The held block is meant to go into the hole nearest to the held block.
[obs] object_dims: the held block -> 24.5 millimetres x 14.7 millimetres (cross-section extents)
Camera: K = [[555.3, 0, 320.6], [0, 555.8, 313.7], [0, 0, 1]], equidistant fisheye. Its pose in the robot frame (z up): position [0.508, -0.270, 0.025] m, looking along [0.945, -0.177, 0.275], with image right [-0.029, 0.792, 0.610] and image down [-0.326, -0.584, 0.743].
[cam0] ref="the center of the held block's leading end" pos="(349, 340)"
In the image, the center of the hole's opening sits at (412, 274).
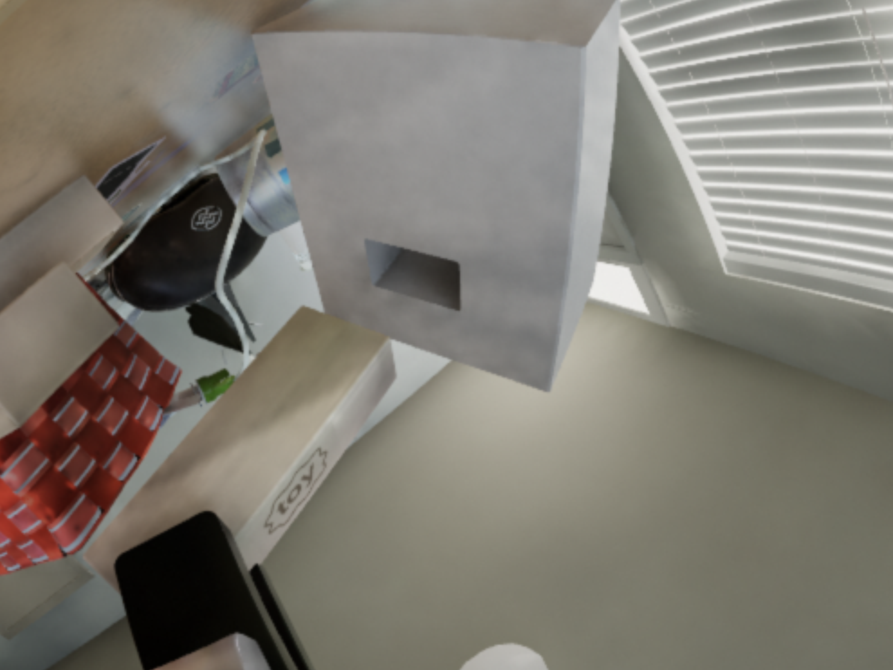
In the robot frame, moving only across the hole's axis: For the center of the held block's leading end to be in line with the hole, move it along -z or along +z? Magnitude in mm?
2 mm -z
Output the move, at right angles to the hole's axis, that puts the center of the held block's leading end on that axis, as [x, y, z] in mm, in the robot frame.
[-6.7, 6.4, -1.6]
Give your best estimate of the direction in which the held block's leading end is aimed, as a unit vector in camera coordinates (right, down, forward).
[0.56, -0.66, 0.50]
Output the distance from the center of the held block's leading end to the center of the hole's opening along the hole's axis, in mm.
20
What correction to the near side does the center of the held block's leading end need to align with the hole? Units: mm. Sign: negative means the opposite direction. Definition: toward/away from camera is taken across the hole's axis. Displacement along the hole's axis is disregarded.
9
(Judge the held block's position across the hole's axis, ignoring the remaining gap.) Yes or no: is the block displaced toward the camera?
No
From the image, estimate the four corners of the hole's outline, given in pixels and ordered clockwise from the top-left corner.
(363, 238), (459, 262), (461, 311), (372, 285)
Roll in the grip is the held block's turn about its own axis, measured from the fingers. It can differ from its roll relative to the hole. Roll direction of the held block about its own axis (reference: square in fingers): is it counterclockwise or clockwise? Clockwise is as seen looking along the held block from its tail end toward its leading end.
clockwise
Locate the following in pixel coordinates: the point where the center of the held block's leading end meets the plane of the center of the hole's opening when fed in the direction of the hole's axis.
(390, 287)
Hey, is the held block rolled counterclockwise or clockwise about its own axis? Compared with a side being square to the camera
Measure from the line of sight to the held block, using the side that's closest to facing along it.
counterclockwise
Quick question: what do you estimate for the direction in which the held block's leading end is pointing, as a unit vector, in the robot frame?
[0.67, 0.74, -0.01]
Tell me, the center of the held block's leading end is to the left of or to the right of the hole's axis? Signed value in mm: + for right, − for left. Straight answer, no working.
-2
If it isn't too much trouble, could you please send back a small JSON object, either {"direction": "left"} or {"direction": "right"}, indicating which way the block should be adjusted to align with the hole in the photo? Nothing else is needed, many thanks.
{"direction": "right"}
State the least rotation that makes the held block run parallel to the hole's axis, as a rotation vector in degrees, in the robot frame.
[0, 0, -2]
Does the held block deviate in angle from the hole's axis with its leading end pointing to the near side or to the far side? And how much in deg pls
2° to the near side
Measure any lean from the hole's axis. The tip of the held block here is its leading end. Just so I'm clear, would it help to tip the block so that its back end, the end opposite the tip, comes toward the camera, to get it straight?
Yes
